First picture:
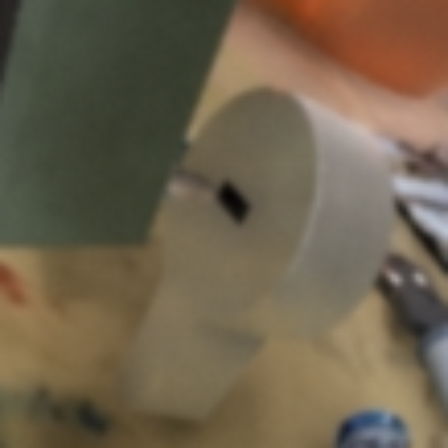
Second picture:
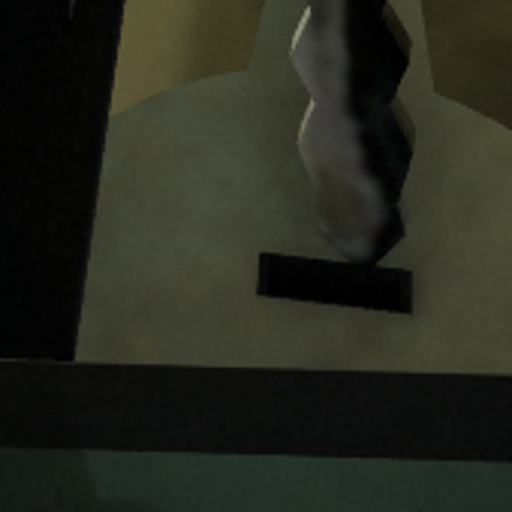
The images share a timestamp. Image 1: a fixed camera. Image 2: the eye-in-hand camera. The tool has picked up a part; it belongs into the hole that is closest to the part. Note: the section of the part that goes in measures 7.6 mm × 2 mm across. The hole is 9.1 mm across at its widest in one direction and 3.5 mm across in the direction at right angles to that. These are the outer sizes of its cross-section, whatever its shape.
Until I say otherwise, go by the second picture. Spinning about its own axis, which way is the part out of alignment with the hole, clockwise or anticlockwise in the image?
It's out clockwise.
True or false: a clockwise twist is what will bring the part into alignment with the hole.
False
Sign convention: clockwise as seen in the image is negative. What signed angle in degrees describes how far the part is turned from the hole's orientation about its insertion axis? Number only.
-5
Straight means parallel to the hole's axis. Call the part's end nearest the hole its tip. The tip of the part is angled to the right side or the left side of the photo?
It is angled to the right side.
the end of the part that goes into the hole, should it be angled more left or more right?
left
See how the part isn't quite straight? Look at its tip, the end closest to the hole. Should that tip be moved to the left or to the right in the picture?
Left
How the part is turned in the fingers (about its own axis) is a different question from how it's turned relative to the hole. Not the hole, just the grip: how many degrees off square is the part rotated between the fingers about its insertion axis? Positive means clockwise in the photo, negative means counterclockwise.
6°
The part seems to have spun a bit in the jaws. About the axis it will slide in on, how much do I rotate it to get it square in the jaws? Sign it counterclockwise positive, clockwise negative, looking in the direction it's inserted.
6°
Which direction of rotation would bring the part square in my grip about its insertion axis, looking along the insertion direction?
Counterclockwise
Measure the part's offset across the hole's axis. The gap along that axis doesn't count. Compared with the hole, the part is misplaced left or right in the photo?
Right
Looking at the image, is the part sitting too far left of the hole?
No
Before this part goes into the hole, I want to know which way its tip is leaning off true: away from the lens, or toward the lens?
Away from the lens
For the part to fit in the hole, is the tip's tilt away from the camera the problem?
Yes
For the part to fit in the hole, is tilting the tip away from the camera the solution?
No
